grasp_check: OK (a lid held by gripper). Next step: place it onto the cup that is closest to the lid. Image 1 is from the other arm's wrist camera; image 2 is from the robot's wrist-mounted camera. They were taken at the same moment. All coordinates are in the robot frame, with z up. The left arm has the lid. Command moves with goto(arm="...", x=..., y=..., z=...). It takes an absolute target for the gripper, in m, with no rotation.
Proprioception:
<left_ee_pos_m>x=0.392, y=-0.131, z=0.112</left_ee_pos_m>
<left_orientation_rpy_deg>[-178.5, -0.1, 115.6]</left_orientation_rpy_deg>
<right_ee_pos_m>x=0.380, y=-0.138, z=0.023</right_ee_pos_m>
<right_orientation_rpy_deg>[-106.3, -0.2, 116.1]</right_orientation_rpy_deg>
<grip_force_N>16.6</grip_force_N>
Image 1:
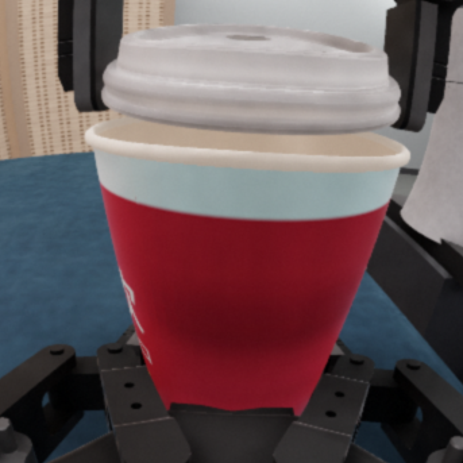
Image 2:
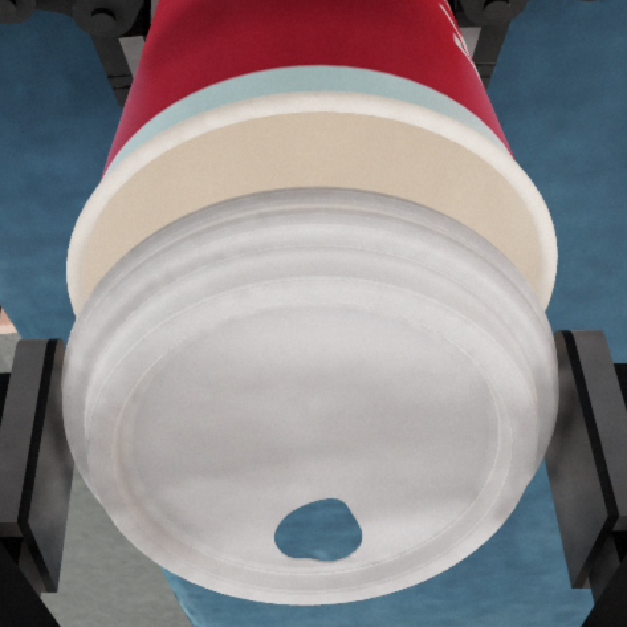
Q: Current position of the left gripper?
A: x=0.392, y=-0.131, z=0.112
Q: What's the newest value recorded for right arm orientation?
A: [-106.3, -0.2, 116.1]
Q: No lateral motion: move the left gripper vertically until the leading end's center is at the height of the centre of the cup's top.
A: goto(arm="left", x=0.392, y=-0.131, z=0.101)
